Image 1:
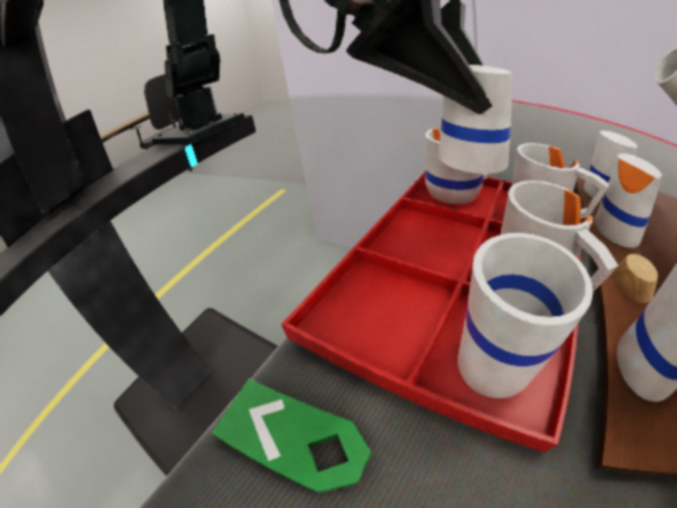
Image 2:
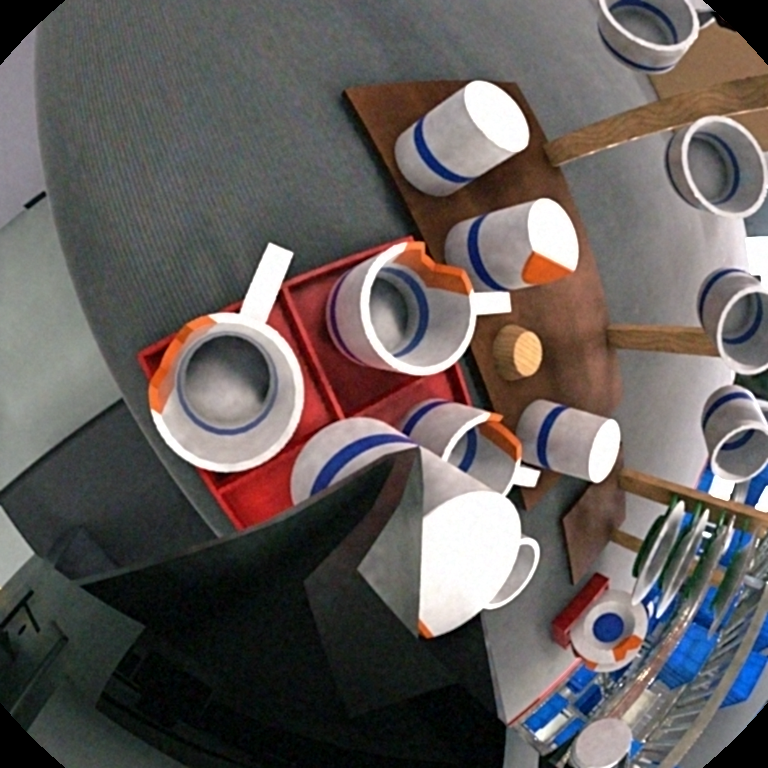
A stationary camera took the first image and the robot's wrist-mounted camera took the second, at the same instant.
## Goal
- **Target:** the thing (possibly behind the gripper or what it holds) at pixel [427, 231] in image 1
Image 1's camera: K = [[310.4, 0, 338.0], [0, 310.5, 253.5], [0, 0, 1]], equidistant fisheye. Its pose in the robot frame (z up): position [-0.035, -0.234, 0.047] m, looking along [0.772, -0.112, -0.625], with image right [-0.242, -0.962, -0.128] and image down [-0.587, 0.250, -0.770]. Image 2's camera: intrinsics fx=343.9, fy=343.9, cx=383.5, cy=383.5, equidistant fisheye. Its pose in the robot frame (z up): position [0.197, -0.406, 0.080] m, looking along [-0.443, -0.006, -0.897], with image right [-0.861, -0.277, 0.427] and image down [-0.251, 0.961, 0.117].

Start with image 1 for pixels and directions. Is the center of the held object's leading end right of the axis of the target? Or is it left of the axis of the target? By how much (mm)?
30.6 mm right
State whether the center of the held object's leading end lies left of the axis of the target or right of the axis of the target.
right
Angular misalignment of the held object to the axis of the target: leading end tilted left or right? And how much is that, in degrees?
1° left
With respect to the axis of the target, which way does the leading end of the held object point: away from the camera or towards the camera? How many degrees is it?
0°
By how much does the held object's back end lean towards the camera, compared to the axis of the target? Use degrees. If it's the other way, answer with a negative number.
0
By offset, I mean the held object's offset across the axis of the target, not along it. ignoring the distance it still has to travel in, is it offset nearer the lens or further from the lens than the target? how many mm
further from the lens, 27.2 mm
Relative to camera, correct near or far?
Near
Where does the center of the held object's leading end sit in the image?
(473, 158)
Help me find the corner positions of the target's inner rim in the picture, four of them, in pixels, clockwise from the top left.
(402, 198), (486, 218), (460, 278), (358, 246)
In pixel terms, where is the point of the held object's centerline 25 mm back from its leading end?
(475, 125)
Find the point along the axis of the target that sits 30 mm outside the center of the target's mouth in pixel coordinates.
(428, 196)
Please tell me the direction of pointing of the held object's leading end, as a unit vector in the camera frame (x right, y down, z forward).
[0.12, 0.77, 0.63]
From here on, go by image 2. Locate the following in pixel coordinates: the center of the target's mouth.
(313, 515)
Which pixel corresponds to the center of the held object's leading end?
(355, 481)
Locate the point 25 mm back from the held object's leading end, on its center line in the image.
(383, 507)
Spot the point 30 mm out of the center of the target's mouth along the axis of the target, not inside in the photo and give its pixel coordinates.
(329, 542)
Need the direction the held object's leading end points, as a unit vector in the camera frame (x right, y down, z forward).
[-0.44, -0.11, 0.89]
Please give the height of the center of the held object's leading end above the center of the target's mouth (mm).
50.1
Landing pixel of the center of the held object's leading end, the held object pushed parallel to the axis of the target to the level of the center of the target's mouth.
(321, 445)
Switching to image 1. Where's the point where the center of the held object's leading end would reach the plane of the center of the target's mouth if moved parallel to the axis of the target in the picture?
(467, 216)
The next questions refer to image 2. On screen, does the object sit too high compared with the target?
Yes
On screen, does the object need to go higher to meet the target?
No
